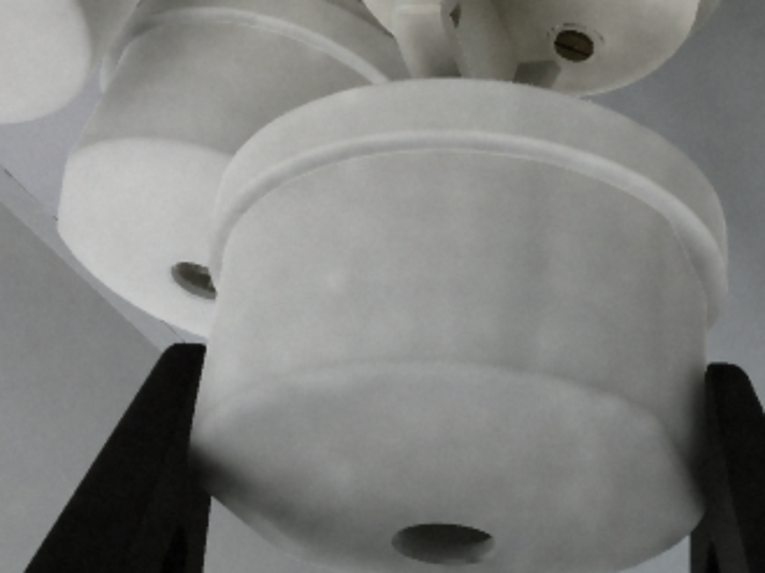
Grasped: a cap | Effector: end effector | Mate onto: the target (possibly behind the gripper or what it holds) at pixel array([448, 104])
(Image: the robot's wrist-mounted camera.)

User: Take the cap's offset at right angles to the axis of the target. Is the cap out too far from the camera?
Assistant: Yes
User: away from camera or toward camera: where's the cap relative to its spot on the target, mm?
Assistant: away from camera, 1 mm
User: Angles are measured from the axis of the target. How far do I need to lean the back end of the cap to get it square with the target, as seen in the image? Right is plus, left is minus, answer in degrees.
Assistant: -11°
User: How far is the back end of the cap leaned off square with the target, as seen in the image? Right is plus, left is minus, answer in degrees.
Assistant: 11°
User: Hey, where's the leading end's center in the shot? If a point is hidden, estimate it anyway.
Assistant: [472, 235]
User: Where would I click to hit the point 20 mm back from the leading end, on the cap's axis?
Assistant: [456, 422]
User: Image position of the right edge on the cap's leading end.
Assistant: [712, 275]
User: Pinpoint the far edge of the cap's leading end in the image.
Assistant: [428, 353]
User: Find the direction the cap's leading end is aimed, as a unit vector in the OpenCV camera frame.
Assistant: [0.03, -0.75, 0.66]
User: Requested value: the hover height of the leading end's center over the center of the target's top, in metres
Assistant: 0.014
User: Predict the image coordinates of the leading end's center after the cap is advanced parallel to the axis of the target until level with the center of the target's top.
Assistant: [506, 128]
